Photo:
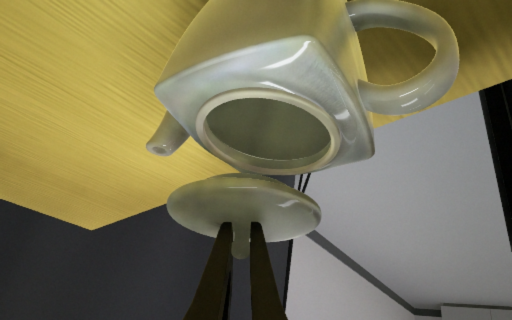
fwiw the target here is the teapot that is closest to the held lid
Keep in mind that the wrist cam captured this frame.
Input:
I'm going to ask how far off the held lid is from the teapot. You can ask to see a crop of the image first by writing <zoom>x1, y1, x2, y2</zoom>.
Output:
<zoom>160, 20, 410, 270</zoom>
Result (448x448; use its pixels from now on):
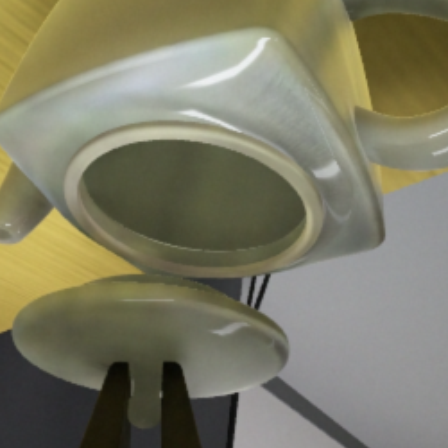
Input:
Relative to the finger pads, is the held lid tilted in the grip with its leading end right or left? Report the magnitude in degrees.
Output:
3° right
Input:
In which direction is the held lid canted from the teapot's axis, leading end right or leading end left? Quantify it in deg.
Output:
5° left
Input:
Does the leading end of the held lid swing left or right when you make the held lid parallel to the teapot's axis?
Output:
Right
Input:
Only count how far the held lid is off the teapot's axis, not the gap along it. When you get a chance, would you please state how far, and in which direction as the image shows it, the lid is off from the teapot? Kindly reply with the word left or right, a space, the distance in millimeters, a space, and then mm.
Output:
left 4 mm
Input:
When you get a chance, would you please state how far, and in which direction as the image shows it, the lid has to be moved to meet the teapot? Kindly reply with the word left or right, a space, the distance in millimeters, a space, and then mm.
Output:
right 4 mm
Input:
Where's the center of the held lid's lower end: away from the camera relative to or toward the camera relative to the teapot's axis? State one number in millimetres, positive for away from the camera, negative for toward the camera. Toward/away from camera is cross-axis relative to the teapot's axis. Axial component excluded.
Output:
+27
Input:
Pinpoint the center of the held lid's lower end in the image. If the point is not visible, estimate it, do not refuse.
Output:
(153, 315)
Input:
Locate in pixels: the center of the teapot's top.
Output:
(190, 216)
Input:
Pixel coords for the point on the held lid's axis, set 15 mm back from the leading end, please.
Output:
(147, 383)
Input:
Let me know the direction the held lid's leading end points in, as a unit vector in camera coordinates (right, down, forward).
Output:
[0.07, -0.86, 0.50]
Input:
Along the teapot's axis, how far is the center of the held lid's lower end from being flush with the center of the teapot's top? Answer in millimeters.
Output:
9 mm
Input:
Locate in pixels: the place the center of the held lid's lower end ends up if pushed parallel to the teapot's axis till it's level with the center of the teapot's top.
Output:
(161, 278)
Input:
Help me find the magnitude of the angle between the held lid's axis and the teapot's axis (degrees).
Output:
5
